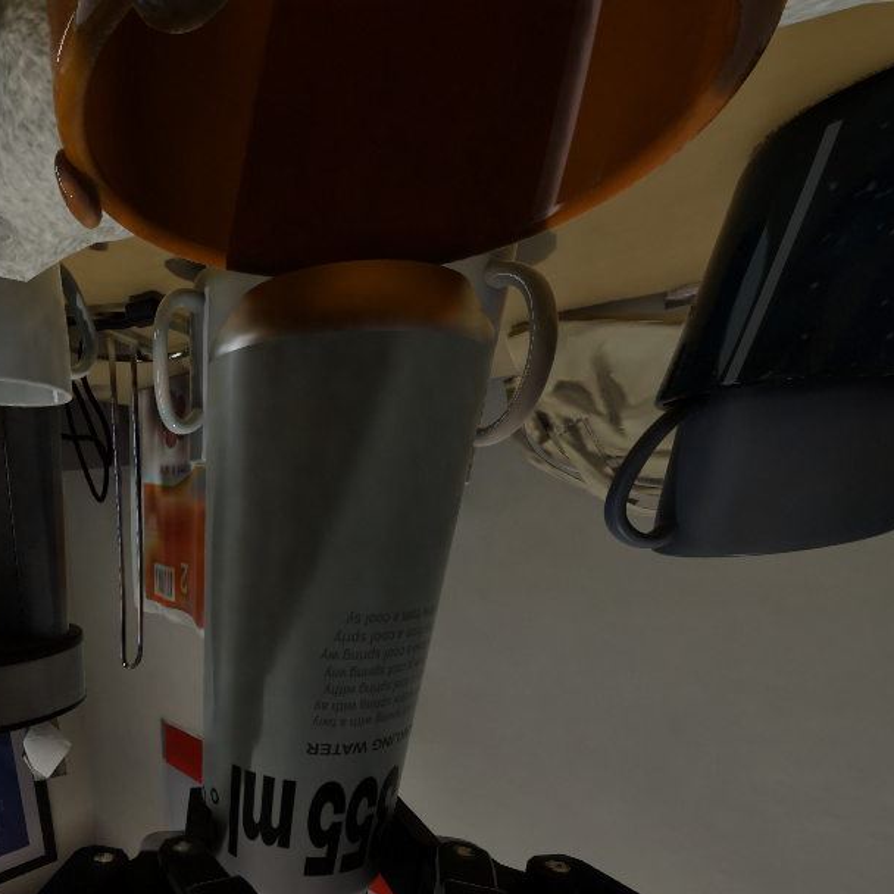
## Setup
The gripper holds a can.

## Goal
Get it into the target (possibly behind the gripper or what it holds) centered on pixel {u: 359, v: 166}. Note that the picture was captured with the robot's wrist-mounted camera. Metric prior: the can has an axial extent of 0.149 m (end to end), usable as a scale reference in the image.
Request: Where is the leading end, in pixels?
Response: x=348, y=301
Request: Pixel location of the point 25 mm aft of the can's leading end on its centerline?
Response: x=332, y=443
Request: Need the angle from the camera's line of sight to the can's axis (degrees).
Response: 76
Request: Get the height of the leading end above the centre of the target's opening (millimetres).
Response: 6.8
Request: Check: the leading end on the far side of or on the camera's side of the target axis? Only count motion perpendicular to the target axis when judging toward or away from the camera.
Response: far side
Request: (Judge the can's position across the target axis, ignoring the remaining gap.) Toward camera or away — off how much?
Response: 31.4 mm away from the camera.
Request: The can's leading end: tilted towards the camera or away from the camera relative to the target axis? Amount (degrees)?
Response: 1° towards
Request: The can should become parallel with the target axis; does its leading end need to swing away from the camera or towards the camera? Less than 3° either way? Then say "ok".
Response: ok
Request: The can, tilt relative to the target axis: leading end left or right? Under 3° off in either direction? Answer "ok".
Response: ok
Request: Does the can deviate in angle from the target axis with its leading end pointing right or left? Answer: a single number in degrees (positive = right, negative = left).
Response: -1
